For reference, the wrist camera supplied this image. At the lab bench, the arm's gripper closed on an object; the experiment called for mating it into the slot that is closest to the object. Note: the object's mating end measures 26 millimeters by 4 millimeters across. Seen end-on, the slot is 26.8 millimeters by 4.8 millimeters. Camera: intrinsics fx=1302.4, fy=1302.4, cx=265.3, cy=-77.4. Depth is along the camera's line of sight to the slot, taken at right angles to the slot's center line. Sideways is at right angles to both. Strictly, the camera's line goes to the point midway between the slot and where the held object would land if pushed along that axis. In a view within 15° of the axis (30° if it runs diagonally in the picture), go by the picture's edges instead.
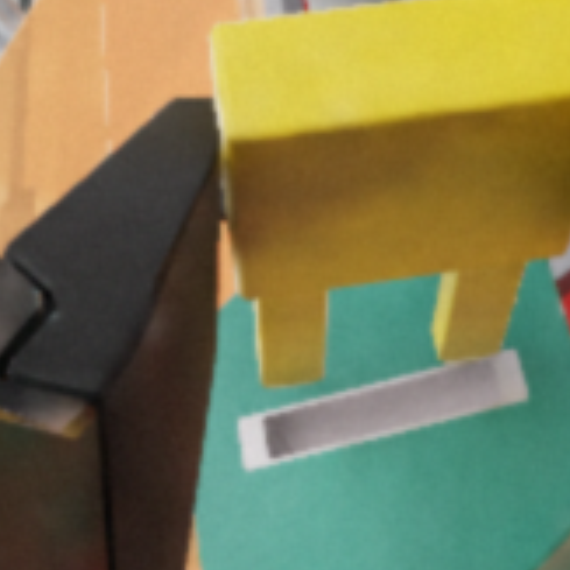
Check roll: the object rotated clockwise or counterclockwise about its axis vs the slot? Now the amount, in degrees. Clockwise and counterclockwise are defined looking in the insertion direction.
Clockwise, 1.0°
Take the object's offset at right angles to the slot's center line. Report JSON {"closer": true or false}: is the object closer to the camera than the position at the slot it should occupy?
{"closer": false}
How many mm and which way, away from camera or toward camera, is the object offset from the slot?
2.6 mm away from the camera.
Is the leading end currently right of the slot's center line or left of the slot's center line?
Right
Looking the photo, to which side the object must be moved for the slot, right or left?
Left
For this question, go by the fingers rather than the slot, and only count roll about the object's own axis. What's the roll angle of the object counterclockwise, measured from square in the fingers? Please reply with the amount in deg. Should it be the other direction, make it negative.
9.9
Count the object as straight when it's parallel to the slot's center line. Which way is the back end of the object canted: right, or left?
It's canted right.
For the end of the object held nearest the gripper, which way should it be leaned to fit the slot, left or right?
left
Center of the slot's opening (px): (380, 409)
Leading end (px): (377, 366)
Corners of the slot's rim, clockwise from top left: (262, 417), (491, 358), (502, 401), (268, 460)
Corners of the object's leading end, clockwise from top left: (265, 371), (483, 340), (488, 361), (268, 394)
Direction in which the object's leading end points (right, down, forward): [0.02, 0.65, 0.76]
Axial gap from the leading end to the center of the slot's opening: 0.0043 m
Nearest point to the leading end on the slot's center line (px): (372, 397)
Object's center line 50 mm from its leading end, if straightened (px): (259, 163)
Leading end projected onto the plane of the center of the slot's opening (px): (384, 379)
